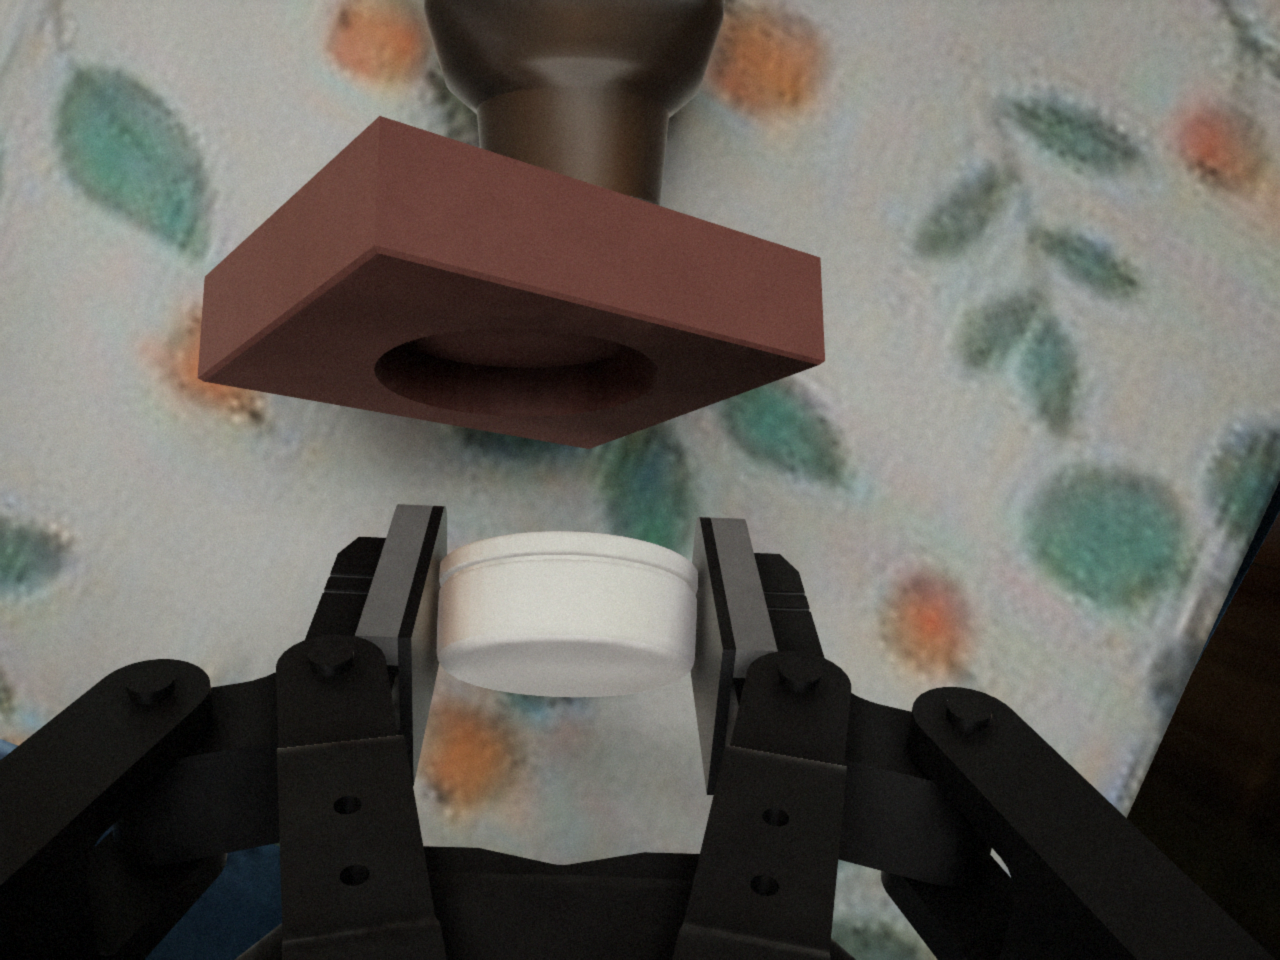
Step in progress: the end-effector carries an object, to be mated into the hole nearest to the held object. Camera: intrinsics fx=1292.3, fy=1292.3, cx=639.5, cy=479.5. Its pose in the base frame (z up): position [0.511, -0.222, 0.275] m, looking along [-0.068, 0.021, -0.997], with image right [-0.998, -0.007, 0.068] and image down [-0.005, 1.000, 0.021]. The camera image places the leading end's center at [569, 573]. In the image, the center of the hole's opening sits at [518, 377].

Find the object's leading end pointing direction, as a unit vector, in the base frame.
[-0.03, -0.92, -0.39]
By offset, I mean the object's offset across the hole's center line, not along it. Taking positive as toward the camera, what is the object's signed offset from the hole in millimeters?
+4 mm
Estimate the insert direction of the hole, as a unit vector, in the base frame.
[0.00, -0.97, -0.25]
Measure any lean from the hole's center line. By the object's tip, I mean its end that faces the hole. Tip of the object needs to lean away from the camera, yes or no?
No
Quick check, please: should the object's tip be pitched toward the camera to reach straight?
Yes
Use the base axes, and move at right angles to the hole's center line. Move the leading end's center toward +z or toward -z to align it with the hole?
-z
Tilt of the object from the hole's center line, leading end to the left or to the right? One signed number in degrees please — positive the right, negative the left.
+2
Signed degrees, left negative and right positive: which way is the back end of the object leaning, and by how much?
-2°
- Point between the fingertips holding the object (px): [569, 587]
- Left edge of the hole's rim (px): [375, 375]
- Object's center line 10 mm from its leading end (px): [566, 641]
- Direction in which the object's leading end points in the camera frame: [0.01, -0.93, 0.38]
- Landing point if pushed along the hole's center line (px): [569, 370]
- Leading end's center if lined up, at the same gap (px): [516, 577]
